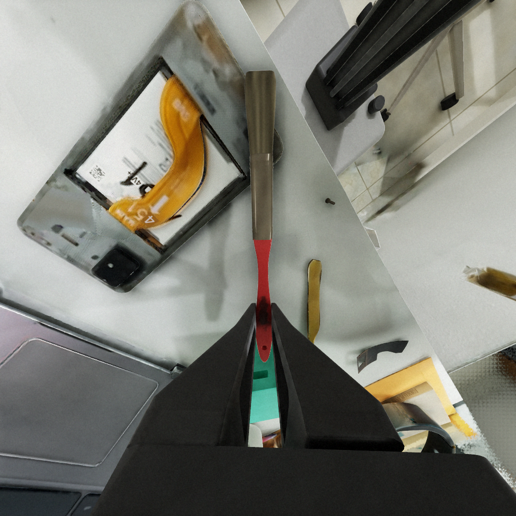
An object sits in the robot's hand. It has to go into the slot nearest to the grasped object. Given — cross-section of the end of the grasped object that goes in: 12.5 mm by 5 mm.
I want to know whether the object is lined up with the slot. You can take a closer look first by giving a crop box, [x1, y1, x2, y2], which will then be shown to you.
[210, 300, 310, 400]
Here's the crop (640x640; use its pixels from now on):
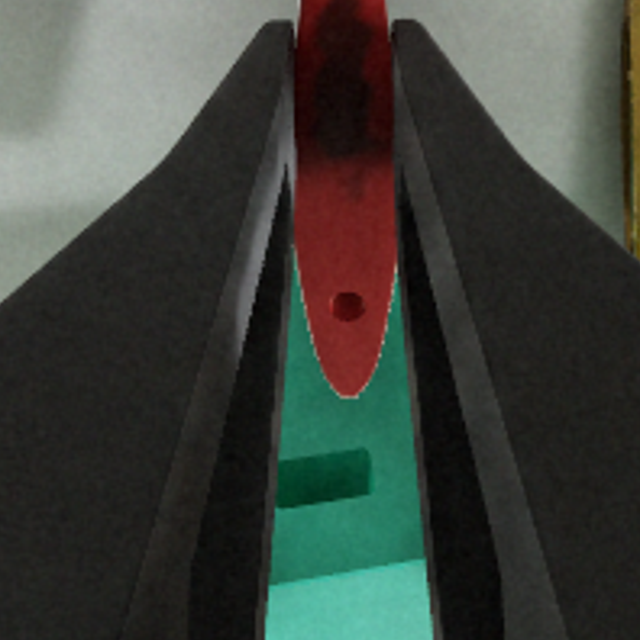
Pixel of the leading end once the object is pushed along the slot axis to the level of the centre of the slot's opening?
(349, 463)
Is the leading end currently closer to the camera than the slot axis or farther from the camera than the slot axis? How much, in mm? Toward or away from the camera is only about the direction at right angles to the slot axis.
1.7 mm farther
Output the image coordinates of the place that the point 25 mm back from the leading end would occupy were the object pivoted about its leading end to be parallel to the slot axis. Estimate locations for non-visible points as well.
(345, 241)
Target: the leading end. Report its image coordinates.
(348, 382)
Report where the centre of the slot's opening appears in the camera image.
(322, 478)
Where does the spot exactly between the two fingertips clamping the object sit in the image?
(343, 63)
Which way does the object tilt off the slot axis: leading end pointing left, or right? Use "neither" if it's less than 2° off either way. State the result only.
neither
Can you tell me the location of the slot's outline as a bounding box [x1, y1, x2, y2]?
[269, 446, 377, 511]
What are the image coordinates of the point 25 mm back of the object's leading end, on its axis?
(345, 217)
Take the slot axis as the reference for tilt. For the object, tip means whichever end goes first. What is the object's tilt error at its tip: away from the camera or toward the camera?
The tip is off by 8° toward the camera.
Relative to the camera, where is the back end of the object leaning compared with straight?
Away from the camera
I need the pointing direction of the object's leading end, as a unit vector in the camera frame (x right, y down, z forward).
[0.03, 0.96, 0.28]
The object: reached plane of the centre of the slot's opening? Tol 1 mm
No
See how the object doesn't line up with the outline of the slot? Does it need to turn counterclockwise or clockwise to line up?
counterclockwise
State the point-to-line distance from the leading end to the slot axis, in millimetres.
3.9
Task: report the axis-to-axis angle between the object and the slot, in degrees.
8
